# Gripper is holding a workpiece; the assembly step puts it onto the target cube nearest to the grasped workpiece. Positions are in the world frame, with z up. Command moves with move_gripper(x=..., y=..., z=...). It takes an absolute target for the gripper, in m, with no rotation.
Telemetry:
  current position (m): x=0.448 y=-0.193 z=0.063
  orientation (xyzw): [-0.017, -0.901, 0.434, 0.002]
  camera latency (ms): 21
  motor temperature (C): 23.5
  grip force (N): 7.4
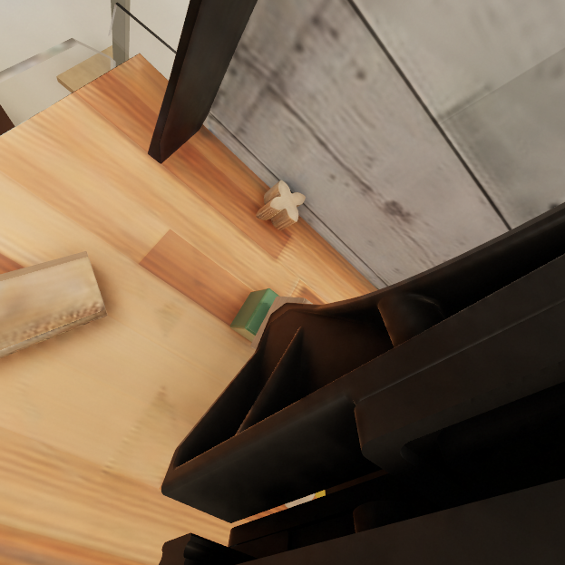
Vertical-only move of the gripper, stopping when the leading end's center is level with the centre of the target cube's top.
move_gripper(x=0.448, y=-0.193, z=0.042)
